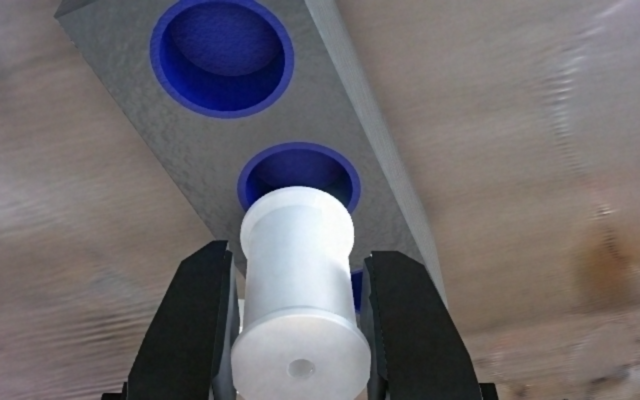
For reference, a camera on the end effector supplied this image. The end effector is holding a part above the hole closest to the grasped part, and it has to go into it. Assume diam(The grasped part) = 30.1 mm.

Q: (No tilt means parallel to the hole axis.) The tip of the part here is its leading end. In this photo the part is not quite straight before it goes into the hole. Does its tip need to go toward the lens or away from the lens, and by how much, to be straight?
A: Toward the lens, 9°
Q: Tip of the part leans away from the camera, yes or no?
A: Yes
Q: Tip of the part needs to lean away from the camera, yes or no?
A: No
